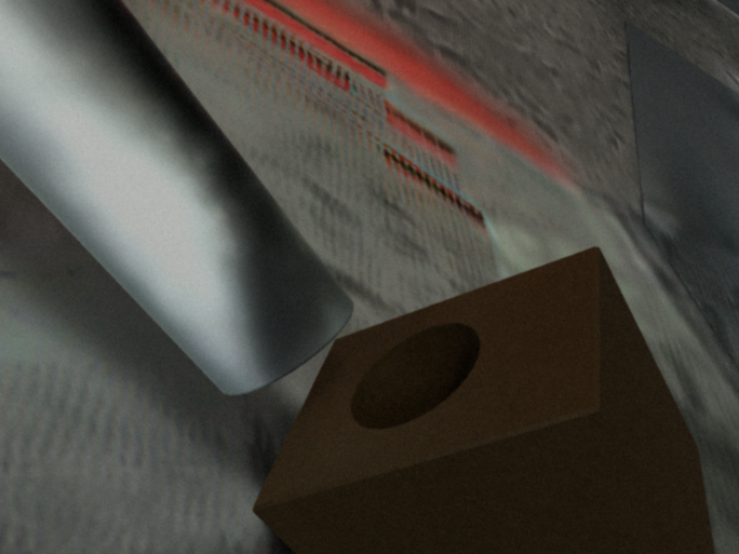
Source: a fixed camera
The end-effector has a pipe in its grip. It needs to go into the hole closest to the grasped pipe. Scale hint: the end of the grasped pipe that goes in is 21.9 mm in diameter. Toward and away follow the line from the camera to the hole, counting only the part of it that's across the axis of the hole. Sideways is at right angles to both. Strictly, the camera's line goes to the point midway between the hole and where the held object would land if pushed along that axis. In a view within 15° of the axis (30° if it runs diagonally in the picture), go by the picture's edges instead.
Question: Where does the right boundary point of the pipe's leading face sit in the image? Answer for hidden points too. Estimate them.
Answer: [354, 301]
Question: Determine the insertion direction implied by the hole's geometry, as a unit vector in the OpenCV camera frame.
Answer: [0.42, 0.78, 0.47]
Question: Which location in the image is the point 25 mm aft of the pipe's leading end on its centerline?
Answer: [175, 210]
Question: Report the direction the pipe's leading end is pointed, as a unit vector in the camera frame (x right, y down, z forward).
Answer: [0.45, 0.77, 0.44]
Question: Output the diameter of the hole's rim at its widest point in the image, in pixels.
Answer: 150
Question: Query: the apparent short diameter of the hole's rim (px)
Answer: 73
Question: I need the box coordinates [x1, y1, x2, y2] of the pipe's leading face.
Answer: [227, 299, 356, 402]
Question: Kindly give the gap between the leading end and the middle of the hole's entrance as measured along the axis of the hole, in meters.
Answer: 0.0149
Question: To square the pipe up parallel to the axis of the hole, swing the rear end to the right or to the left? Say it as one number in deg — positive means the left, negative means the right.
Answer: -1
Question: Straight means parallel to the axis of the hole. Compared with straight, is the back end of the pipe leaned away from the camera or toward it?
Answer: Away from the camera
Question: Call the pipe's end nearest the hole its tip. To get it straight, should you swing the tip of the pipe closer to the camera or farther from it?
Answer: farther
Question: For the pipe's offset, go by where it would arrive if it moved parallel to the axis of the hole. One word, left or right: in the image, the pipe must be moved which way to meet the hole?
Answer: right
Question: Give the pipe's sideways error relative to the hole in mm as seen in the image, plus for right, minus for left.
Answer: -12.0 mm
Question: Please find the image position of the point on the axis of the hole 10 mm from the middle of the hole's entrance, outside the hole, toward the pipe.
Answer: [381, 326]
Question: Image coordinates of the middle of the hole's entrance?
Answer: [415, 372]
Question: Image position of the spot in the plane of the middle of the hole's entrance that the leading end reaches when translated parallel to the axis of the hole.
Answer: [348, 416]
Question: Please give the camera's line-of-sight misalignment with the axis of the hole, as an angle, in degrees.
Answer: 60
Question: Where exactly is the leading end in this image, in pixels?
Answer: [292, 347]
